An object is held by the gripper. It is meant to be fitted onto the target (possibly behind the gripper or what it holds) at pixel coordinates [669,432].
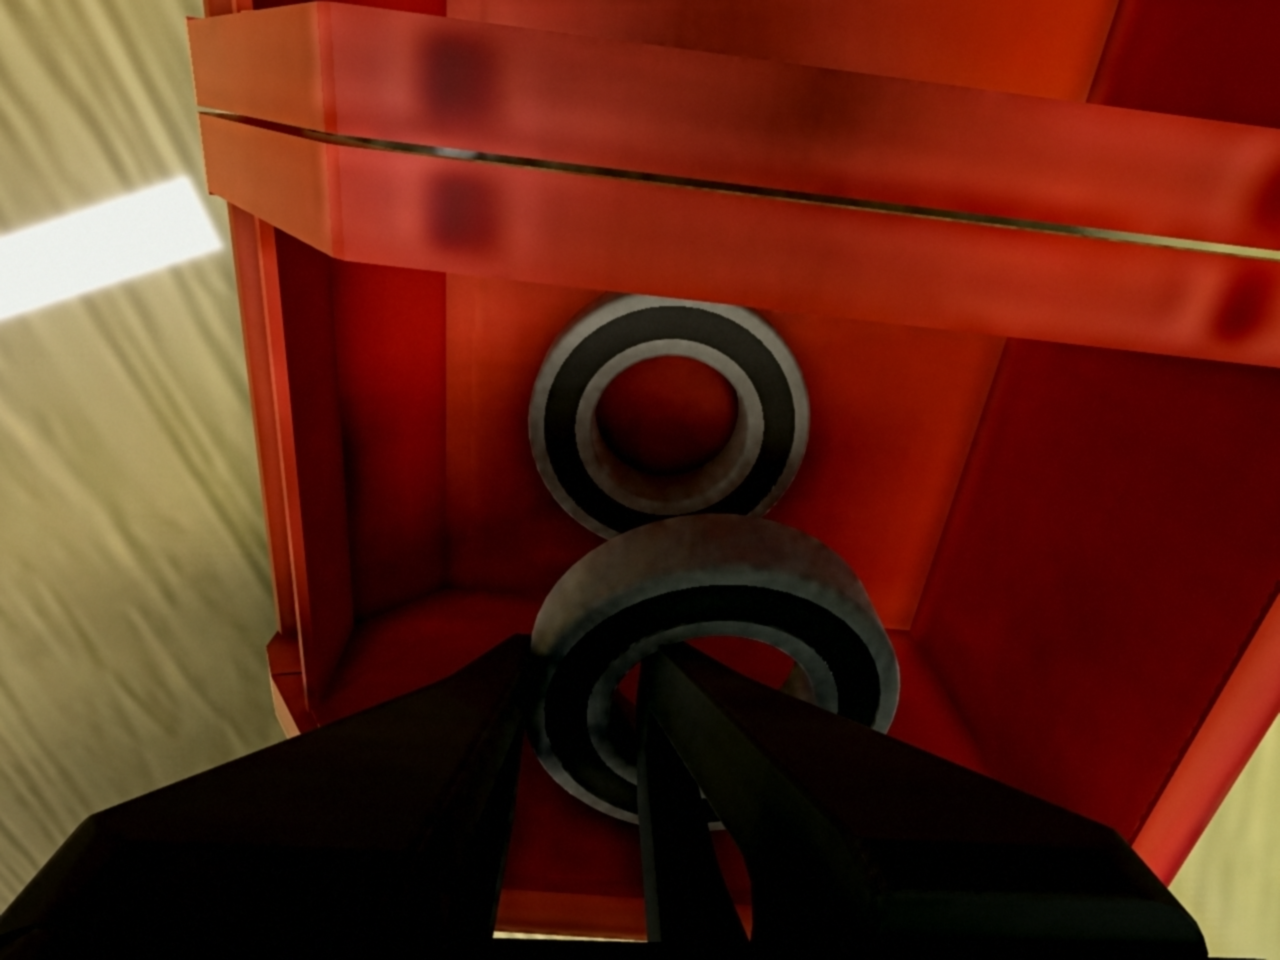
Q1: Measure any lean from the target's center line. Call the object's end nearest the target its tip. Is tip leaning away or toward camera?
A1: toward

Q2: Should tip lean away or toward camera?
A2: away

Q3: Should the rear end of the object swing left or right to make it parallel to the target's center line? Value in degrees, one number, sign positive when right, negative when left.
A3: -1

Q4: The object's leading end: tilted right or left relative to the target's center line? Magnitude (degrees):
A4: Left, 1°

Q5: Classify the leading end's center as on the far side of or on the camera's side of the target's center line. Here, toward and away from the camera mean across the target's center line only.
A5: Far side

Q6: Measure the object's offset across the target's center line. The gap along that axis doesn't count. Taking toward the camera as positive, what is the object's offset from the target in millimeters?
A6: -23.9 mm
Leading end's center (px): (702, 654)
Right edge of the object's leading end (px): (873, 631)
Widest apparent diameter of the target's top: 286 px
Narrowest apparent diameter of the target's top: 261 px
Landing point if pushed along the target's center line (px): (686, 537)
